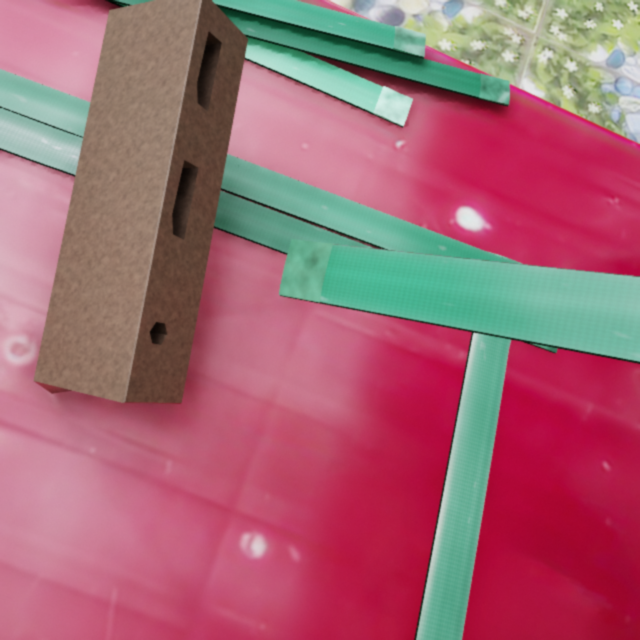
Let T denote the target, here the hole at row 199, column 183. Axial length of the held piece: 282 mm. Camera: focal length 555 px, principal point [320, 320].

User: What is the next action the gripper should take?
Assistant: Tilt the held piece's tail end 3° toward the top of the picture and 9° further from the camera, pivoting on its leading end. Shift the held piece 17 mm toward the top of the picture and 10 mm nearer to the camera. Then slide it straight in.
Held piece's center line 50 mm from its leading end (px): [459, 292]
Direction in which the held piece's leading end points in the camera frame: [-0.79, -0.17, 0.59]
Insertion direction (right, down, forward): [-0.88, -0.11, 0.46]
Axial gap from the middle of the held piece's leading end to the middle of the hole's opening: 27 mm
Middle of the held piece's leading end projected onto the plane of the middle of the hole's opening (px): [206, 261]
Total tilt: 10°
